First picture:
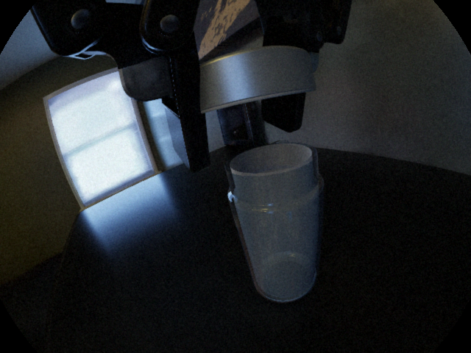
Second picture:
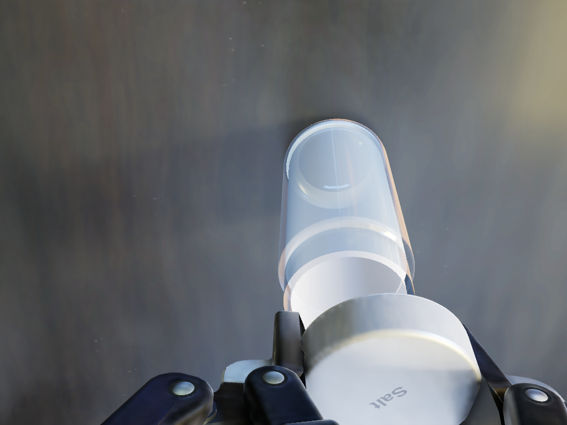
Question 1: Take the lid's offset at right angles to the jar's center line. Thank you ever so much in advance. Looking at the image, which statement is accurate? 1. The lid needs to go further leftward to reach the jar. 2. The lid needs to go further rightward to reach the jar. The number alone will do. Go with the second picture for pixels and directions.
1
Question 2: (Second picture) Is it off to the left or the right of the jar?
right
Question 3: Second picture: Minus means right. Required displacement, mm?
7.3 mm
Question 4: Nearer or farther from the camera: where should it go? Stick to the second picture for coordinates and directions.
farther
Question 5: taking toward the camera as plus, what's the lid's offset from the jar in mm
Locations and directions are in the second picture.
+2.4 mm
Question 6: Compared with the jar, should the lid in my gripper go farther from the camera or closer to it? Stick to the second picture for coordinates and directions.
It should go farther from the camera.
